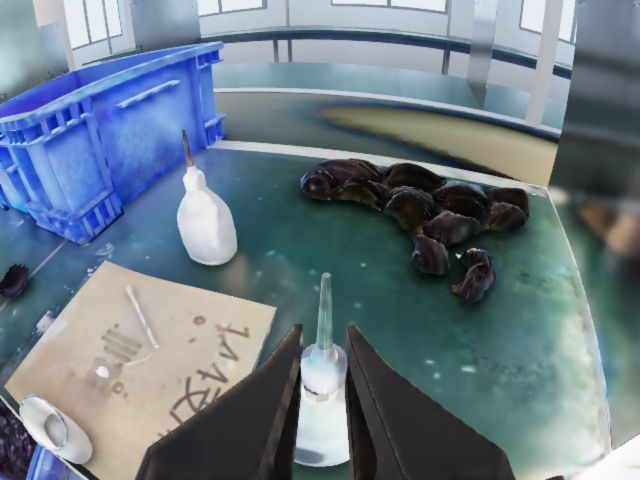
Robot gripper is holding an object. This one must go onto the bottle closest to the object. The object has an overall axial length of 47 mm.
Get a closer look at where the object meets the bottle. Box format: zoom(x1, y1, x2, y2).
zoom(270, 310, 390, 430)
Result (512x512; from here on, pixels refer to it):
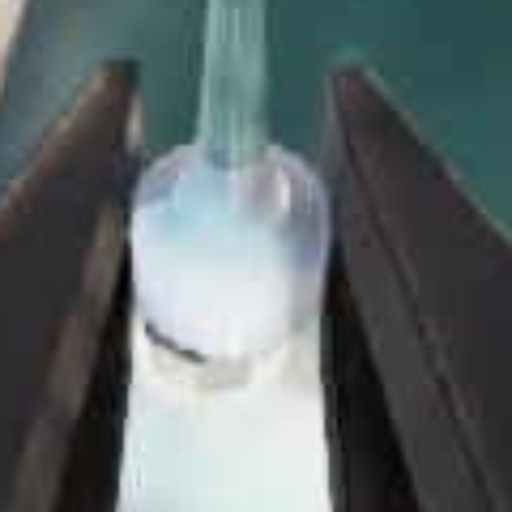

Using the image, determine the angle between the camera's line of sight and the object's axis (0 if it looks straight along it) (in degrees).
33°

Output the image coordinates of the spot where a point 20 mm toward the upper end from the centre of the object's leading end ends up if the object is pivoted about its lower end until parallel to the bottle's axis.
(227, 154)

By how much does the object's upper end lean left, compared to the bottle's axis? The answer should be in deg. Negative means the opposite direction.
-1

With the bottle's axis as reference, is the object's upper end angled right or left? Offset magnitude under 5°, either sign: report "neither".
neither

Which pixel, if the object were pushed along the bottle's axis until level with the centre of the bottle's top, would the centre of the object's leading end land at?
(228, 294)

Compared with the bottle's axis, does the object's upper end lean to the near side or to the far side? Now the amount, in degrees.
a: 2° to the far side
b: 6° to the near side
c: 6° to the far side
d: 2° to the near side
c

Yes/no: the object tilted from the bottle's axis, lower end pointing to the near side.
yes

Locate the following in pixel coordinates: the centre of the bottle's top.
(206, 298)

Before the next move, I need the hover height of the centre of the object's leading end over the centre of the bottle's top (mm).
3.1 mm

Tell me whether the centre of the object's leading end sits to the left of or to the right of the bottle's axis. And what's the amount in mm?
right, 1.9 mm

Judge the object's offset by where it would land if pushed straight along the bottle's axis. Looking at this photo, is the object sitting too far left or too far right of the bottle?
It's sitting too far right.

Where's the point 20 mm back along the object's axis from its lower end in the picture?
(232, 130)

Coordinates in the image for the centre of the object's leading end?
(228, 278)

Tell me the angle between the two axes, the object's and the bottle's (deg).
6°
